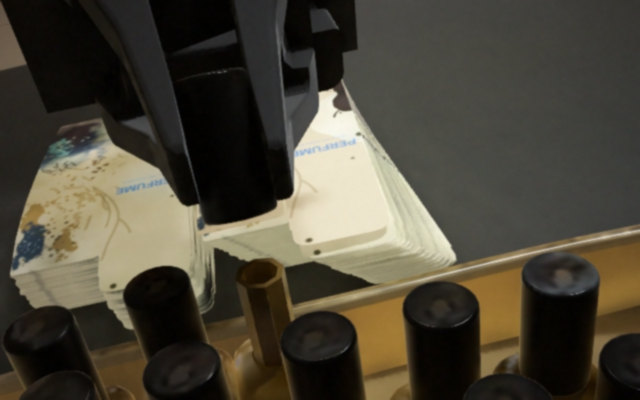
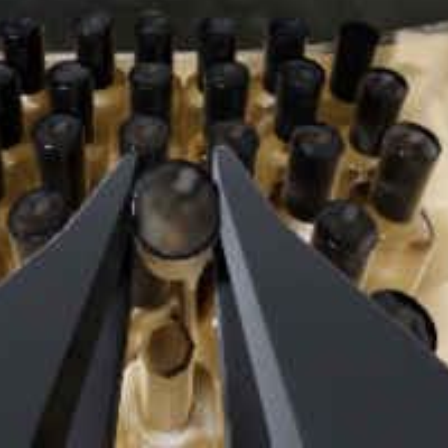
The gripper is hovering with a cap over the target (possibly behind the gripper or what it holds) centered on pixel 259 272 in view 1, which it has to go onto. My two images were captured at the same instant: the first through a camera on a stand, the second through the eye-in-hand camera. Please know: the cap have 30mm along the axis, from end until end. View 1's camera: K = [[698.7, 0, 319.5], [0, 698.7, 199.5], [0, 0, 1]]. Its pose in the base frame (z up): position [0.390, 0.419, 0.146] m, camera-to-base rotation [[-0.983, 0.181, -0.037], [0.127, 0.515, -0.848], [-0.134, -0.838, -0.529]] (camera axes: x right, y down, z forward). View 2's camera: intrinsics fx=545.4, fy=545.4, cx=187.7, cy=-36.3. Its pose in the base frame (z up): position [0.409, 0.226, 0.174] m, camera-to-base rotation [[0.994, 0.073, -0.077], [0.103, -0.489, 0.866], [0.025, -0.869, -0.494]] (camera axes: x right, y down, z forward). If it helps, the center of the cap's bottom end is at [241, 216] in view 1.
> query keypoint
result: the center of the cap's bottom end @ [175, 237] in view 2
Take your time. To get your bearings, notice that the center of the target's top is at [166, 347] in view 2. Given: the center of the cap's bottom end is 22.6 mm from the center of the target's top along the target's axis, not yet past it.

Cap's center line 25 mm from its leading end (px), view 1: [212, 97]
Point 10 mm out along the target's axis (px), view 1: [251, 238]
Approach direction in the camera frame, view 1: [0.13, 0.84, 0.53]
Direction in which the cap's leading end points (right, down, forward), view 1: [0.22, 0.97, 0.13]
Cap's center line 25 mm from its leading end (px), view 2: [175, 211]
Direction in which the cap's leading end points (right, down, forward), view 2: [-0.02, 0.58, 0.81]
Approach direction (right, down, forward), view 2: [-0.03, 0.87, 0.49]
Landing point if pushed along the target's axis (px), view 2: [173, 298]
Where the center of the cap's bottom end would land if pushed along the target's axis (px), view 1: [260, 299]

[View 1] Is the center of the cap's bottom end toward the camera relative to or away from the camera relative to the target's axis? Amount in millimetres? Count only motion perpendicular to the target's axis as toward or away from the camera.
Toward, 10 mm

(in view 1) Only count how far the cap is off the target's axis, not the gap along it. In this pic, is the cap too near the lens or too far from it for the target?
Too near

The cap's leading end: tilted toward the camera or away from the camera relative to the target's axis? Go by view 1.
Toward
